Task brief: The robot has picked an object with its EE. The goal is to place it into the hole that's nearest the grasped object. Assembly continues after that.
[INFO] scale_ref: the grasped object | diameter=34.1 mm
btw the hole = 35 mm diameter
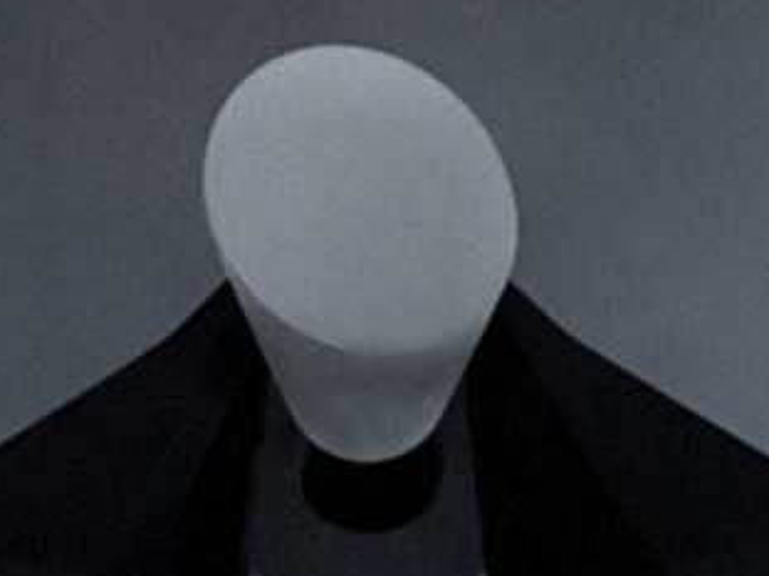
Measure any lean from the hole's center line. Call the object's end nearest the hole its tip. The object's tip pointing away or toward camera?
away
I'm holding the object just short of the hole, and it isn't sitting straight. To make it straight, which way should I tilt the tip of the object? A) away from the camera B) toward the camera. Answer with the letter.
B
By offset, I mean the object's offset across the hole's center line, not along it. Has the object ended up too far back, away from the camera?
Yes
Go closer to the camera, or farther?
Closer.
